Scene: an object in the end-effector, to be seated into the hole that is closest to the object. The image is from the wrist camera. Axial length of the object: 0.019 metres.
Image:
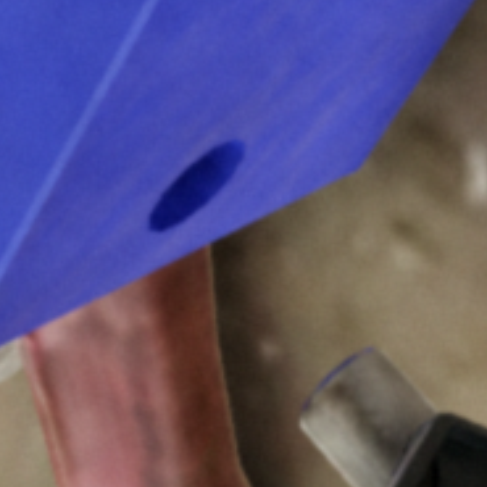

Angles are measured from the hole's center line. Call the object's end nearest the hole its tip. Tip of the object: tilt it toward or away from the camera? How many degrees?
Toward, 3.7°
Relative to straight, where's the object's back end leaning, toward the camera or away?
It's leaning toward the camera.
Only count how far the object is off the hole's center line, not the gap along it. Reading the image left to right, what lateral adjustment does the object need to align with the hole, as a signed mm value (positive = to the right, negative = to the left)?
+2.8 mm
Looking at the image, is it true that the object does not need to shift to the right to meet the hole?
No
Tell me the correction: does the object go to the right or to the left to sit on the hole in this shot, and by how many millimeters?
To the right, 2.8 millimeters
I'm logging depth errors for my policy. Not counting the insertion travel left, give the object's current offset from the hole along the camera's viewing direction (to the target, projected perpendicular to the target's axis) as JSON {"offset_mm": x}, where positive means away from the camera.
{"offset_mm": 2.5}
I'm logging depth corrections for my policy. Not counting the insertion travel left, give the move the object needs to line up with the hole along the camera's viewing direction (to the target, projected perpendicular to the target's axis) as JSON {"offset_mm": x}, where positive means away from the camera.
{"offset_mm": -2.5}
